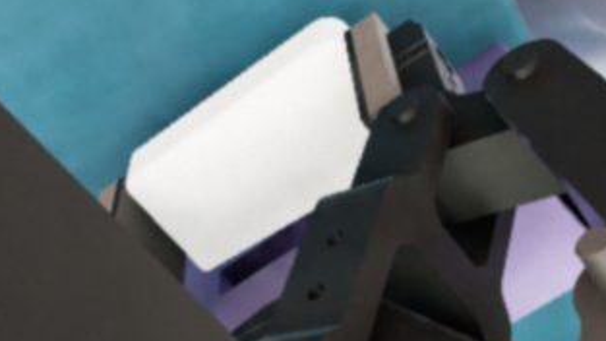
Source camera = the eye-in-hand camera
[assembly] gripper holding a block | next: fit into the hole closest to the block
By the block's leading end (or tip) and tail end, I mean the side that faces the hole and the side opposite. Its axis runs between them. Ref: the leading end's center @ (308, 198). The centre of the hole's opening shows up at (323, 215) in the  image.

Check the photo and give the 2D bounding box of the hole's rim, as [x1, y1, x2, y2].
[218, 131, 440, 297]
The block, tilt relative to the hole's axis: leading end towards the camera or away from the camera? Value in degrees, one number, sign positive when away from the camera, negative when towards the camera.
+7.8
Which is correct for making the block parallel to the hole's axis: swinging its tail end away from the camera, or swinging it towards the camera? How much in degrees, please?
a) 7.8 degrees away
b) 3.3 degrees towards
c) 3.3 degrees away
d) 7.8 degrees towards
a
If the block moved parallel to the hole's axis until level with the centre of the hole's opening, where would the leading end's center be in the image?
(322, 216)
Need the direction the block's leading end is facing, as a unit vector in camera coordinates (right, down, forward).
[0.61, 0.68, 0.40]
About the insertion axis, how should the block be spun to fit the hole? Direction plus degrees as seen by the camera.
CCW 7.4°
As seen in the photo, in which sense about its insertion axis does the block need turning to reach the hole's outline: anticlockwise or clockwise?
anticlockwise
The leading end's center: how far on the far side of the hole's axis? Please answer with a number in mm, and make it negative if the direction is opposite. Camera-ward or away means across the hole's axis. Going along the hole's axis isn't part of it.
-0.5
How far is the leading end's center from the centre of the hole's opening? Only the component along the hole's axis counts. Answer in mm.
5.3 mm
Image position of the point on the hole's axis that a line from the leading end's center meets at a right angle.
(309, 196)
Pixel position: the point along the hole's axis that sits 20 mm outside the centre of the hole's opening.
(269, 145)
